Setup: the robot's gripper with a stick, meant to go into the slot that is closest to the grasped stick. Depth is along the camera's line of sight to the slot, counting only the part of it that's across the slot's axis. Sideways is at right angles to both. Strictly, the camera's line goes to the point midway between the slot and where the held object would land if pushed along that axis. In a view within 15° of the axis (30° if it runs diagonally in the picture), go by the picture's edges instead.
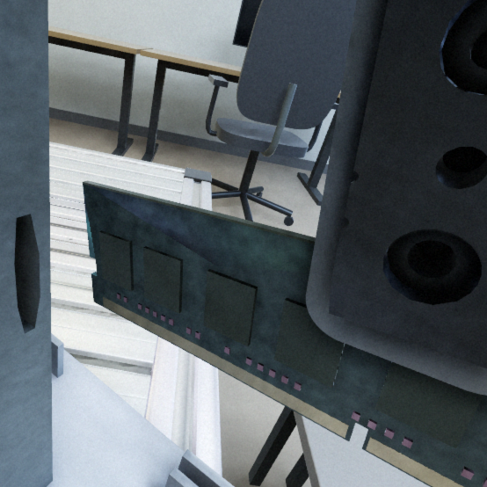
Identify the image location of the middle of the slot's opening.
(28, 278)
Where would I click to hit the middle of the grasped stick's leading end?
(90, 245)
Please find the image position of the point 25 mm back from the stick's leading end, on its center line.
(173, 279)
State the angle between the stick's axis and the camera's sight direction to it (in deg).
43
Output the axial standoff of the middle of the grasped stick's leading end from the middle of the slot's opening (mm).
8.3
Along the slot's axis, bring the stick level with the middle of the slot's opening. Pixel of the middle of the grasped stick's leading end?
(67, 230)
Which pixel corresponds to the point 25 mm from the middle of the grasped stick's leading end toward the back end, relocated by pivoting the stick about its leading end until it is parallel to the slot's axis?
(175, 297)
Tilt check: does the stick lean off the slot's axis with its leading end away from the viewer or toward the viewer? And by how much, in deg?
10 degrees away
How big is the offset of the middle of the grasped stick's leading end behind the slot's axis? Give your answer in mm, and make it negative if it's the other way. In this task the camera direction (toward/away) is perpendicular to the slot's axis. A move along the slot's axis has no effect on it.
0.4
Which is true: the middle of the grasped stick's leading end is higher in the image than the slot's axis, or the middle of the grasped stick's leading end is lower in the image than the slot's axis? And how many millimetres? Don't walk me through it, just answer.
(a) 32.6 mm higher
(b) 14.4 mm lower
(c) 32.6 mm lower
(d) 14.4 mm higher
d
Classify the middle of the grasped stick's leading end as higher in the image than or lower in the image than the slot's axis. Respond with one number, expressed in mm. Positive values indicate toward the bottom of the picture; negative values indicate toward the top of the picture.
-14.4
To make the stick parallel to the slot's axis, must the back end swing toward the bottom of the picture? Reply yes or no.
yes
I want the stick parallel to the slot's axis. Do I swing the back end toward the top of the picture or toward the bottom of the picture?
down
